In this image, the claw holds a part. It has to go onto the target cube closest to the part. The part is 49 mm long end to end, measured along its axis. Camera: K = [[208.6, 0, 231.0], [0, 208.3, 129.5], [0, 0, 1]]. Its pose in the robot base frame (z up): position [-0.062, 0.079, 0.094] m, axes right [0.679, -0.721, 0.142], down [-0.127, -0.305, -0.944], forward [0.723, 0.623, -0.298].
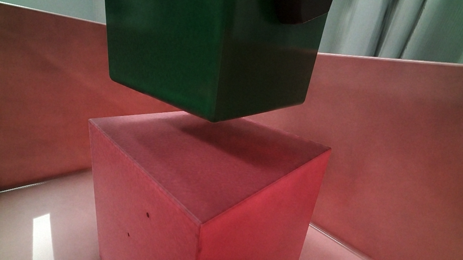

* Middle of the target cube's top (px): (214, 132)
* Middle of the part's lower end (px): (212, 94)
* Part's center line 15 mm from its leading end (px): (217, 48)
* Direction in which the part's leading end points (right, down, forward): [-0.14, 0.93, 0.33]
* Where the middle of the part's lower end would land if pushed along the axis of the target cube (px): (208, 127)

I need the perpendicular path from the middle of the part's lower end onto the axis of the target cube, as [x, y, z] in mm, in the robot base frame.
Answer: [-2.2, -5.5, 0.0]

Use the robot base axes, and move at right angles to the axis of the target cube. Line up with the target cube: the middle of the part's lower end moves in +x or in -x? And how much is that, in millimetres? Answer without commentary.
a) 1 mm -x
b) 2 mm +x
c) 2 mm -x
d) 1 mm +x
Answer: c

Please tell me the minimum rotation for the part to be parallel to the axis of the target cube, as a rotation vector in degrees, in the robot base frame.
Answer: [-1, 2, 0]

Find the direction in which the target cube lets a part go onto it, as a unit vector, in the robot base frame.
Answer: [0.00, 0.00, -1.00]

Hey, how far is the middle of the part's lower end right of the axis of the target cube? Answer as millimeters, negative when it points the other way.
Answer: -2

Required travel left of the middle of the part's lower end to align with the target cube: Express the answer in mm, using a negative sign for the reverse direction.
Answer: -2

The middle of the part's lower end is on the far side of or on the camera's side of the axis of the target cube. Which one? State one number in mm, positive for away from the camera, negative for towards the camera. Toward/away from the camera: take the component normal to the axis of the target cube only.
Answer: 6

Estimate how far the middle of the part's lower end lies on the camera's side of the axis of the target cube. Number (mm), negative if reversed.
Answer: -6

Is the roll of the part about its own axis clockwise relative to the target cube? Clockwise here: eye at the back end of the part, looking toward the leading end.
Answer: No

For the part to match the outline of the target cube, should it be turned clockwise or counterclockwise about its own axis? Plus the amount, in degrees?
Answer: 4° clockwise

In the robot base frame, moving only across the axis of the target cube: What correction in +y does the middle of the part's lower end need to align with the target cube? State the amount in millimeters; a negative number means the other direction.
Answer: -6

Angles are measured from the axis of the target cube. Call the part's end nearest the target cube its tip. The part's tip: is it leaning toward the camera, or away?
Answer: away

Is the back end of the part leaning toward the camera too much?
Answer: Yes
